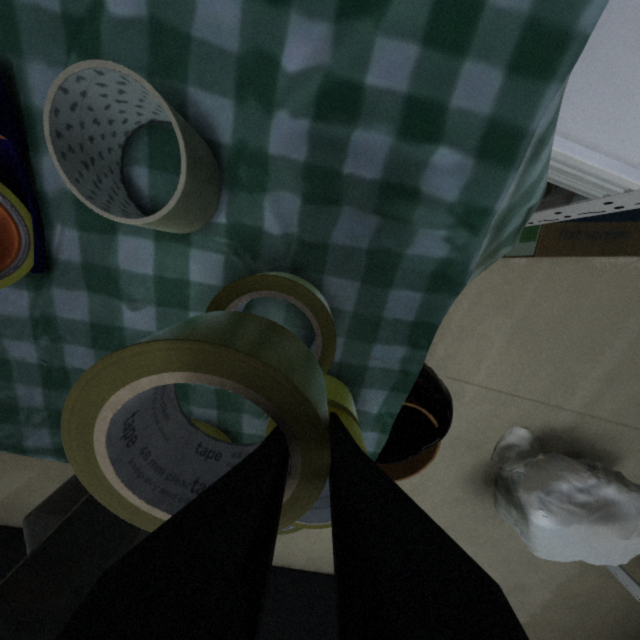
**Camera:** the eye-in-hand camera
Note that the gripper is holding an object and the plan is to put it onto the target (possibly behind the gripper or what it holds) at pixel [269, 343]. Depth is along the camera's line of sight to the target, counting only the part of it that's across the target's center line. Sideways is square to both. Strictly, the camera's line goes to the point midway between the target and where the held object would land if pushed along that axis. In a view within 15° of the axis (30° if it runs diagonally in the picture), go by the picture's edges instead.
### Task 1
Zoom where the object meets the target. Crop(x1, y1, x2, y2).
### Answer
crop(60, 150, 410, 500)
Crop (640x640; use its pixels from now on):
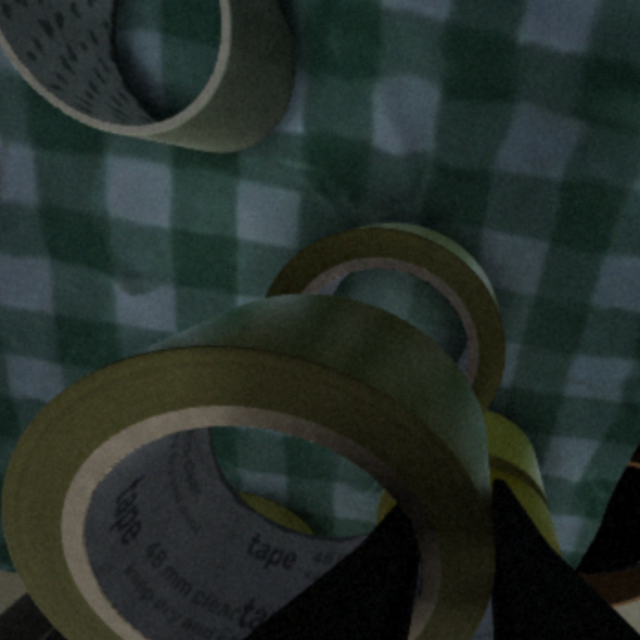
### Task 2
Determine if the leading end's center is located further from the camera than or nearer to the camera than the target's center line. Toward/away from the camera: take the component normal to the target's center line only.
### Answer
further
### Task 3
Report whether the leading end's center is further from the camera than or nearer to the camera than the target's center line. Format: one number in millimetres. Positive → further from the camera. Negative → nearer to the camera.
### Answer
19
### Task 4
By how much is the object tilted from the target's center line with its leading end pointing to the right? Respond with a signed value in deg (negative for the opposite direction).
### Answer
0
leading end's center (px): [327, 448]
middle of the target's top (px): [382, 353]
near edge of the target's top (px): [445, 247]
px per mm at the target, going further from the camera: 2.0
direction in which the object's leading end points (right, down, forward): [-0.01, -0.28, 0.96]
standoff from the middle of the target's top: 45 mm
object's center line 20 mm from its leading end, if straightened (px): [301, 492]
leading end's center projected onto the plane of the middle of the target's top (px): [364, 385]
